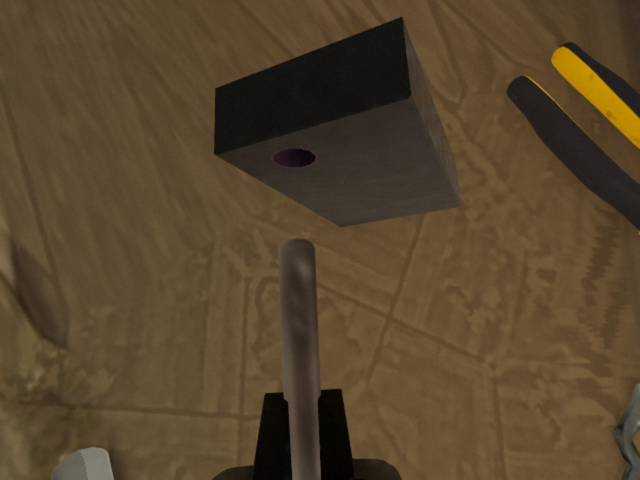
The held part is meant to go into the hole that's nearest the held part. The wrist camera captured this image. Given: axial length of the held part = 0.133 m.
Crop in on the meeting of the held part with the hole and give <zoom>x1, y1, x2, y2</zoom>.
<zoom>180, 90, 440, 350</zoom>
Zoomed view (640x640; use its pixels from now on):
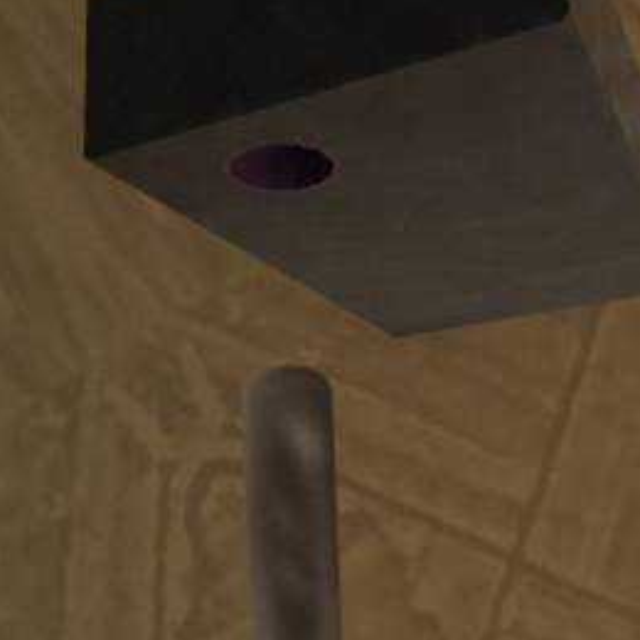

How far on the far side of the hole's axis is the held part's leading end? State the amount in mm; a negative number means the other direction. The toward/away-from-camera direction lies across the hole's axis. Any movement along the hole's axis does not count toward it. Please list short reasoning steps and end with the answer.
Leading end at (285, 364), hole at (282, 168)
Gap along the axis ≈ 27.0 mm
Pushed straight in, it lands at (278, 176)
Its miss has a component of 7.8 px away from the camera
Scale that way ≈ 3.17 px/mm
Offset = 7.8 / 3.17 = 2.5 mm
Final answer: 2.5

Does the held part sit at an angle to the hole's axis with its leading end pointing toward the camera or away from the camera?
Toward

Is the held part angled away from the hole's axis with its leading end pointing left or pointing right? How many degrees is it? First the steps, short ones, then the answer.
Leading end at (285, 364)
30 mm back along its center line: (296, 592)
If it were straight, that would be at (292, 596)
The difference has a component of 4.3 px right
At about 7.81 px/mm, that's 4.3 / 7.81 = 0.6 mm
Its tail end leans asin(0.6 / 30) = 1° that way, so its leading end points left
Final answer: 1 deg left
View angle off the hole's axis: 64 deg
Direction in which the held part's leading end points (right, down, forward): [-0.05, -1.00, 0.03]
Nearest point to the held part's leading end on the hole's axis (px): (288, 359)
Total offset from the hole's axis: 2.5 mm
